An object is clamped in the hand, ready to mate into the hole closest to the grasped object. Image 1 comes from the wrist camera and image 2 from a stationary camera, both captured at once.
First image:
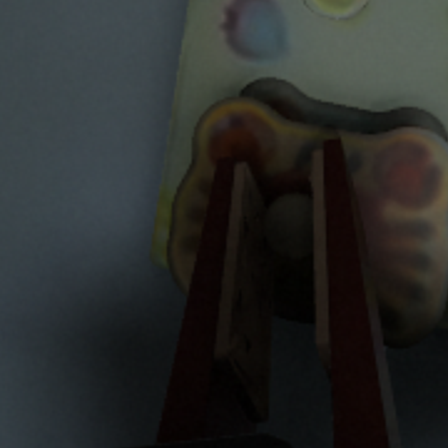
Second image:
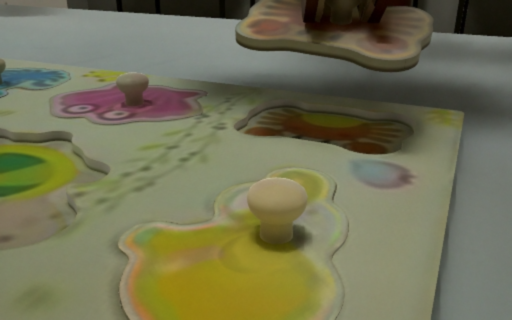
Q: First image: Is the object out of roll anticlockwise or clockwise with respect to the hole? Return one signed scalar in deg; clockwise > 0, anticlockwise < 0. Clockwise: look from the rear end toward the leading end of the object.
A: -2.9

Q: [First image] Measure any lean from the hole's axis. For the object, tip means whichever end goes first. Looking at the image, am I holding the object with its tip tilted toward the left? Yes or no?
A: No

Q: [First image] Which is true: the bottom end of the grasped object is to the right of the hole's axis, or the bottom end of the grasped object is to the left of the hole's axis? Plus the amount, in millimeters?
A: left, 0.9 mm

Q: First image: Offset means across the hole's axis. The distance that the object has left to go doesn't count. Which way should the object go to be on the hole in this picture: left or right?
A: right

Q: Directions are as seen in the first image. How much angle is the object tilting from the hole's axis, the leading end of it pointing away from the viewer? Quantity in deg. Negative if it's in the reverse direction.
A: 12.8

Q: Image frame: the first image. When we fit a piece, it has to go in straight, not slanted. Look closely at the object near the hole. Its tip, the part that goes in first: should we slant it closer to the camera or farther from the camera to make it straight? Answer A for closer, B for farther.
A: A
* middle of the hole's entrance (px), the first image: [330, 175]
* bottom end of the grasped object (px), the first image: [314, 214]
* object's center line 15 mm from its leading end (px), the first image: [302, 220]
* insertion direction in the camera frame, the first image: [0.10, -0.13, 0.99]
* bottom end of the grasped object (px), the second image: [333, 32]
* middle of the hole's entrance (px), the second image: [324, 122]
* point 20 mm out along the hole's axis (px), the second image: [328, 66]
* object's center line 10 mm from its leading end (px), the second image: [336, 1]
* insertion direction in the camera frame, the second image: [0.00, 0.92, 0.40]
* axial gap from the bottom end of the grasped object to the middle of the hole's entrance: 31.0 mm
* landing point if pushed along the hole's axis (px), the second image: [327, 122]
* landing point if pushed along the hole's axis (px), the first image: [326, 176]

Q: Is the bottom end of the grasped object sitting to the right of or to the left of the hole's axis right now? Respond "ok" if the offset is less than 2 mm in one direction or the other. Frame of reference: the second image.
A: ok

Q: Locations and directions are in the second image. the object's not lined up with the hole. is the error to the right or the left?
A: to the right
